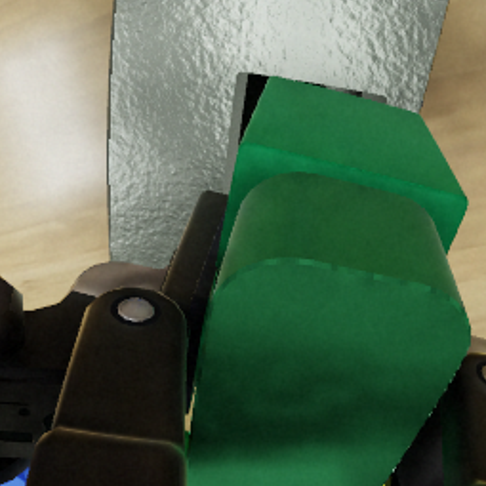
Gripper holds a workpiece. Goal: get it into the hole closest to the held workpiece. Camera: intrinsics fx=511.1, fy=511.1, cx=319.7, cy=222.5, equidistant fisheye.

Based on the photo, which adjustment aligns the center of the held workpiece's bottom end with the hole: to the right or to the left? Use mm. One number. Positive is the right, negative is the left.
-4.4
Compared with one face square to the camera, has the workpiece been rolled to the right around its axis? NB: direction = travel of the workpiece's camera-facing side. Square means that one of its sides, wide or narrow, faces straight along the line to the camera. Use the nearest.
Yes
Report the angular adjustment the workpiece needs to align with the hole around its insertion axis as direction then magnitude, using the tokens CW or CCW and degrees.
CCW 4
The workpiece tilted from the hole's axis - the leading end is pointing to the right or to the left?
Right
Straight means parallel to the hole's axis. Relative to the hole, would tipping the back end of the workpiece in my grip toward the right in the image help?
Yes
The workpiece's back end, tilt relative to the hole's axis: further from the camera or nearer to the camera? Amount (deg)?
1° nearer
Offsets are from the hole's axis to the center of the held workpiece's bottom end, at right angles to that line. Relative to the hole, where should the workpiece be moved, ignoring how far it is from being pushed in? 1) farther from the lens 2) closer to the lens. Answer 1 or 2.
1
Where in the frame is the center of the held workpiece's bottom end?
(308, 229)
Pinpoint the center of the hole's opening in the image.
(289, 214)
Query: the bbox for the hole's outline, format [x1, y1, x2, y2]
[211, 70, 388, 323]
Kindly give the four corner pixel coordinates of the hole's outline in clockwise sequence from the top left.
(237, 70), (388, 96), (330, 323), (211, 307)
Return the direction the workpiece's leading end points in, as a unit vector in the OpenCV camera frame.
[0.01, -0.49, 0.87]
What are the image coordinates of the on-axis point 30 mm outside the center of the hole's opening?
(285, 292)
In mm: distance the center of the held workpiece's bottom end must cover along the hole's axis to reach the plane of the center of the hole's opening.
9.6 mm
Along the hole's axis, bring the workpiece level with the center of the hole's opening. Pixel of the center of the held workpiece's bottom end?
(307, 208)
